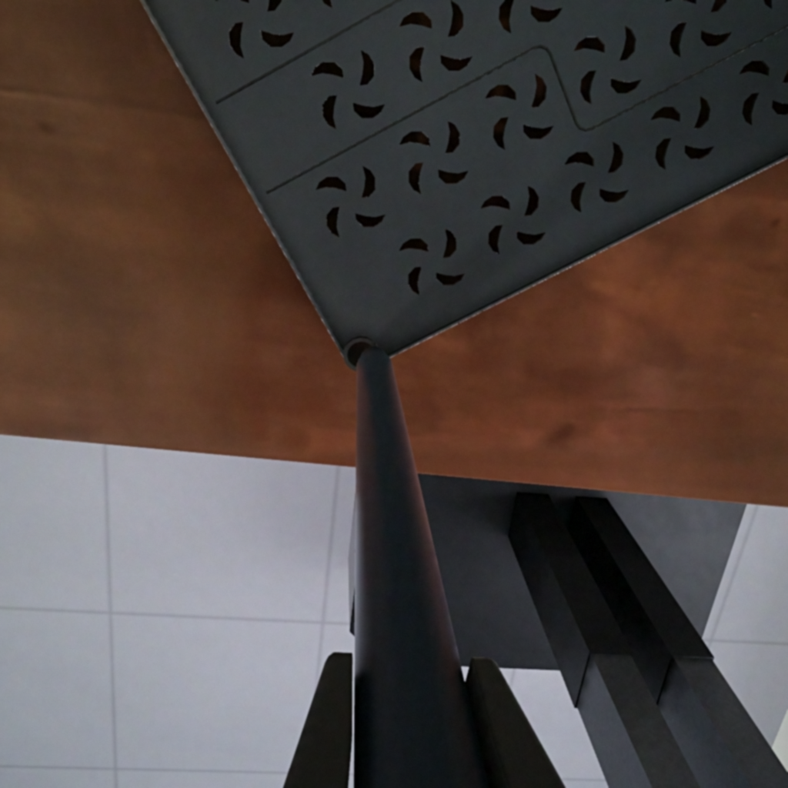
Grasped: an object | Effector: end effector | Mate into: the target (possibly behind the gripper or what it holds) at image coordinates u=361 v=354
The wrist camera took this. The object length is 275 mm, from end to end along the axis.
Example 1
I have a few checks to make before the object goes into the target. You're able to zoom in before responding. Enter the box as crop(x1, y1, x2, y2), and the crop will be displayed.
crop(310, 310, 410, 410)
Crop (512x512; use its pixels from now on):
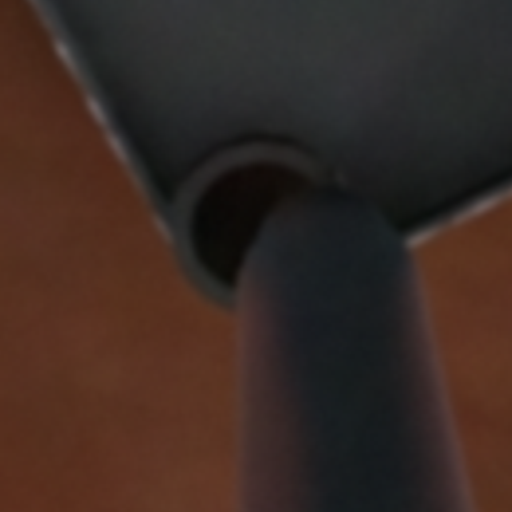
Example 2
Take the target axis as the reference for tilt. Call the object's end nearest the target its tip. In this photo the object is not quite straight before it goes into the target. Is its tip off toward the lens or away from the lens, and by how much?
Away from the lens, 8°
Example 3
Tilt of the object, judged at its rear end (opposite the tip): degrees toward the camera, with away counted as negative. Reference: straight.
8°
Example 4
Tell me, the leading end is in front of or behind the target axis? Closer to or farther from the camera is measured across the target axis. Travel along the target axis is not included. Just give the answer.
behind
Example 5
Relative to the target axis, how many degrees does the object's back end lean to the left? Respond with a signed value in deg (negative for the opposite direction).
1
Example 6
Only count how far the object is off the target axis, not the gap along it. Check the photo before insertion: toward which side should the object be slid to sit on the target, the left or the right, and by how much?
The left, 5.5 mm
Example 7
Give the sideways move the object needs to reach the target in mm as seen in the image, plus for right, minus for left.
-5.5 mm
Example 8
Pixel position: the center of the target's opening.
(261, 229)
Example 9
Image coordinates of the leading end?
(325, 254)
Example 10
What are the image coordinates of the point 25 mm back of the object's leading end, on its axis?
(331, 313)
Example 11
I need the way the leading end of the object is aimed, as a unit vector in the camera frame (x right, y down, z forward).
[-0.05, -0.24, 0.97]
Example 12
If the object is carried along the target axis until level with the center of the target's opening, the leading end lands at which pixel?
(324, 247)
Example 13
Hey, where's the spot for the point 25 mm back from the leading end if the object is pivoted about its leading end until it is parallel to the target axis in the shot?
(339, 352)
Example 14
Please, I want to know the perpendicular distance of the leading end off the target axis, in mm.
6.0
